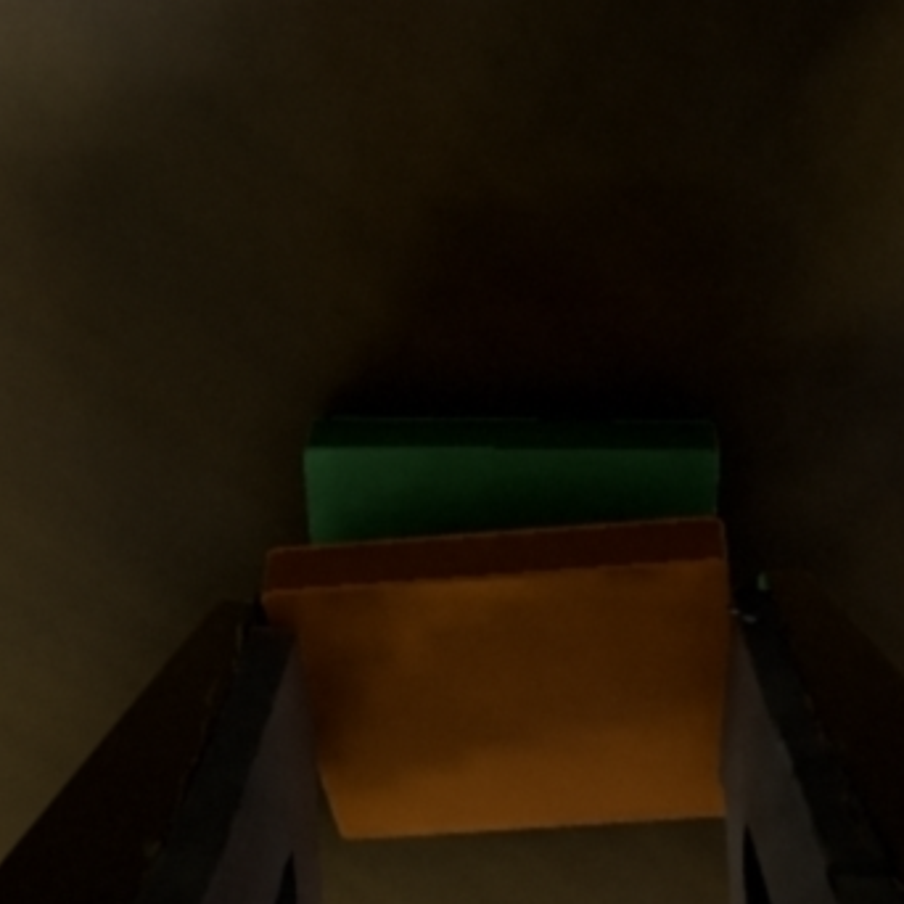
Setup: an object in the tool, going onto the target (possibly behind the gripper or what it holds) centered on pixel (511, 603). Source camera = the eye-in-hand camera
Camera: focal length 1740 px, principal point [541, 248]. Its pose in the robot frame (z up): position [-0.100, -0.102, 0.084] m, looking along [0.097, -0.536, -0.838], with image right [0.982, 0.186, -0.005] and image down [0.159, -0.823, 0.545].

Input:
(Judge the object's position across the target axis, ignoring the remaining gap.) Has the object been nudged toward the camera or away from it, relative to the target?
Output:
Toward it

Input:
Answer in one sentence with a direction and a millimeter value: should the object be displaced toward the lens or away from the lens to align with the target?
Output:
It should be displaced 2.7 mm away from the lens.

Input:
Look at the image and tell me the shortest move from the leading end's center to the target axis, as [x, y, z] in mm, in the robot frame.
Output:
[0.0, -2.8, 0.0]

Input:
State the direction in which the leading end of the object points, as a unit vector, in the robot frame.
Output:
[-0.04, 0.14, -0.99]
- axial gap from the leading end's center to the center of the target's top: 7.8 mm
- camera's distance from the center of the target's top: 11.2 cm
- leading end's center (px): [517, 665]

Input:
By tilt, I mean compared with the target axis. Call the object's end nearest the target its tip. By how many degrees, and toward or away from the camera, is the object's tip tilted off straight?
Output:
8 degrees, toward the camera.

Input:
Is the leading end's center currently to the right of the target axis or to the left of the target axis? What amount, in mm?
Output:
right, 0.4 mm

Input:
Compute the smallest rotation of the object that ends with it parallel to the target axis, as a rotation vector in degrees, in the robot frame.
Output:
[-8, -2, 0]

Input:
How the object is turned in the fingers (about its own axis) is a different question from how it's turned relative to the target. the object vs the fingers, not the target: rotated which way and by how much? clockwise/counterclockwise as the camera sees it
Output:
counterclockwise, 5°

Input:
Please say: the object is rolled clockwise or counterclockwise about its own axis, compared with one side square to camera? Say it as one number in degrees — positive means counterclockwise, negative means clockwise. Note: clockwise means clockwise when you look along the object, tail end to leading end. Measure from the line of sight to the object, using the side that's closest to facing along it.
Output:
+6
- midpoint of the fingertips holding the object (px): [515, 670]

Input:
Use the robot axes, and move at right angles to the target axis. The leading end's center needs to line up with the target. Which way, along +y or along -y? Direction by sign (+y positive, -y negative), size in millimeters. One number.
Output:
-2.8
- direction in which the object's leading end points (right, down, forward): [-0.01, -0.66, 0.75]

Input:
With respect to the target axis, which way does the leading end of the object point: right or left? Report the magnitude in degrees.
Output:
left, 1°
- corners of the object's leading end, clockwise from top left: [265, 547], [722, 513], [735, 768], [345, 793]

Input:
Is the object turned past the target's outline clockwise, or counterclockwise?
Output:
counterclockwise
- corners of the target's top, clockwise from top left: [300, 448], [722, 452], [698, 741], [325, 737]
